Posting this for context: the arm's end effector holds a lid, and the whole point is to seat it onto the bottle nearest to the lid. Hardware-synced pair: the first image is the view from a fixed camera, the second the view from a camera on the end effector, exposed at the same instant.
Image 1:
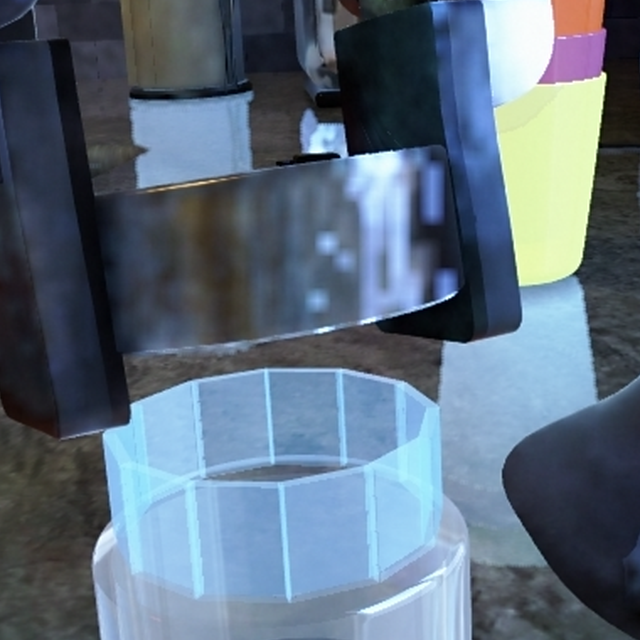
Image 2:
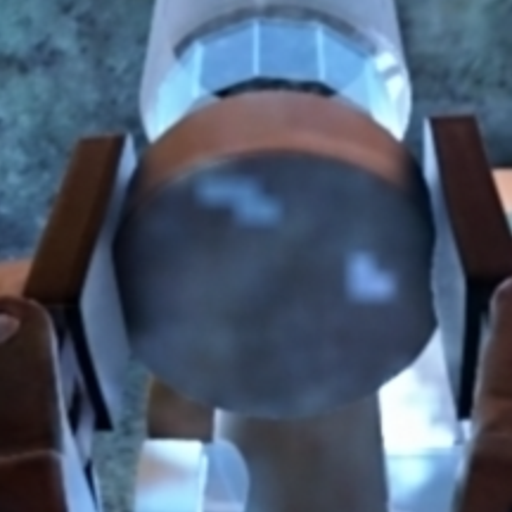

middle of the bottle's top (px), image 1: [272, 420]
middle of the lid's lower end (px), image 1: [267, 316]
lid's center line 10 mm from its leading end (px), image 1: [253, 224]
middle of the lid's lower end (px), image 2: [277, 229]
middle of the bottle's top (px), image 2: [275, 170]
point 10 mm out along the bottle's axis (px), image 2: [275, 218]
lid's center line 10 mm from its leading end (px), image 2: [276, 273]
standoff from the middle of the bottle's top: 11.9 mm
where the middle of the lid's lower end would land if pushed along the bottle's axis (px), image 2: [277, 170]
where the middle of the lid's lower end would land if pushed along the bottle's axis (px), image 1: [274, 420]
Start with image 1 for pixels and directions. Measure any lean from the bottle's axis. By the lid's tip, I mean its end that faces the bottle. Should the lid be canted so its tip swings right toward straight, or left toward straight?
Left
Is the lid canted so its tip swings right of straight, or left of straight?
Right
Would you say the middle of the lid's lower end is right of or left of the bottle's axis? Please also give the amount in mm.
0.2 mm right
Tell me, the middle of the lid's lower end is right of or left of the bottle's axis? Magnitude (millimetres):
0.2 mm right
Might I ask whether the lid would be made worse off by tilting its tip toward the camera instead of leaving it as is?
Yes
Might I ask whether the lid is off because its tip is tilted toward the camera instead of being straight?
Yes
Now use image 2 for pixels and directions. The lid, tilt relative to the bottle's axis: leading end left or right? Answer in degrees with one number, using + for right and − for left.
1
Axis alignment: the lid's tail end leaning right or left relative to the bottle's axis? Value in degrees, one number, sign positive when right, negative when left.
-1
